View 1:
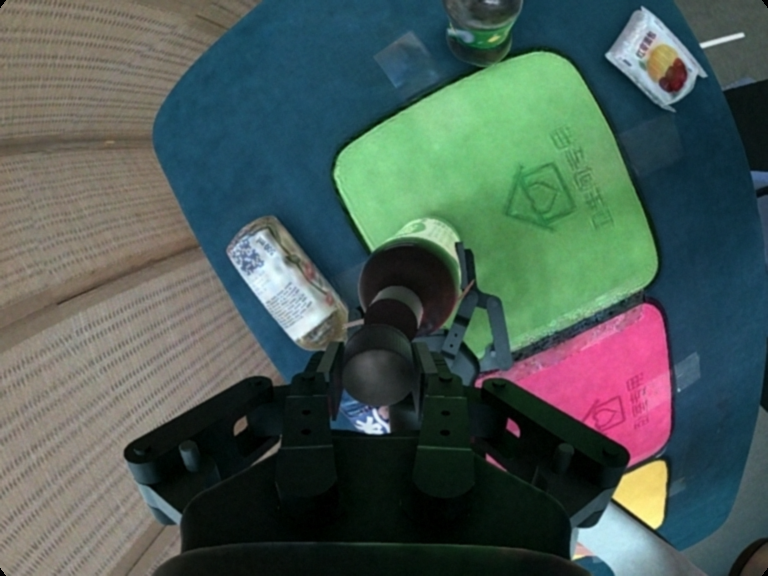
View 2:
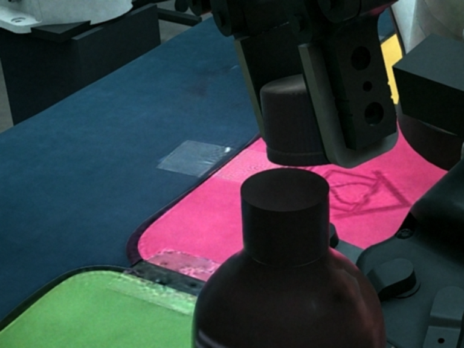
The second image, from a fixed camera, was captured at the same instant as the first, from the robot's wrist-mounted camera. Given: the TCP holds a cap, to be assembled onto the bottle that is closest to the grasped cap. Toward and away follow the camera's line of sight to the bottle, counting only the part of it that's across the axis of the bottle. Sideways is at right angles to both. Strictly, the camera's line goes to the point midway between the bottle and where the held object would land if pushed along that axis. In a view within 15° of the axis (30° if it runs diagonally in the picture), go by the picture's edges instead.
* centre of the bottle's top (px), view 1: (390, 324)
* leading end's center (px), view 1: (378, 352)
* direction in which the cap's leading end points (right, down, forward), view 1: [-0.01, -0.35, 0.94]
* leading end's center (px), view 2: (320, 153)
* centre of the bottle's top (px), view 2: (284, 188)
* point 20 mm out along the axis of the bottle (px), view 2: (282, 130)
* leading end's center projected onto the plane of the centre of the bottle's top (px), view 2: (321, 183)
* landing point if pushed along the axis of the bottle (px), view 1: (383, 343)
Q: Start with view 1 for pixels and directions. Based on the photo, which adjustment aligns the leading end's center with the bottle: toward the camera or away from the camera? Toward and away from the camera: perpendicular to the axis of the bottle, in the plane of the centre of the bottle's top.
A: toward
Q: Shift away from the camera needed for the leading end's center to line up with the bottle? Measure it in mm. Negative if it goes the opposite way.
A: -11.5
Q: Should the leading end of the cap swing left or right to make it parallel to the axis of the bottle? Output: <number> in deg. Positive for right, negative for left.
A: 14
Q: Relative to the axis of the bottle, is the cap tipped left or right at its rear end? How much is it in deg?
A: 14 deg right
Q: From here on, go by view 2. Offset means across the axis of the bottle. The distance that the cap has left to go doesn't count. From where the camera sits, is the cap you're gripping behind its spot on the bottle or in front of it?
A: Behind
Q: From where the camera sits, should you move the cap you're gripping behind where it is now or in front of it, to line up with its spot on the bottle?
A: In front
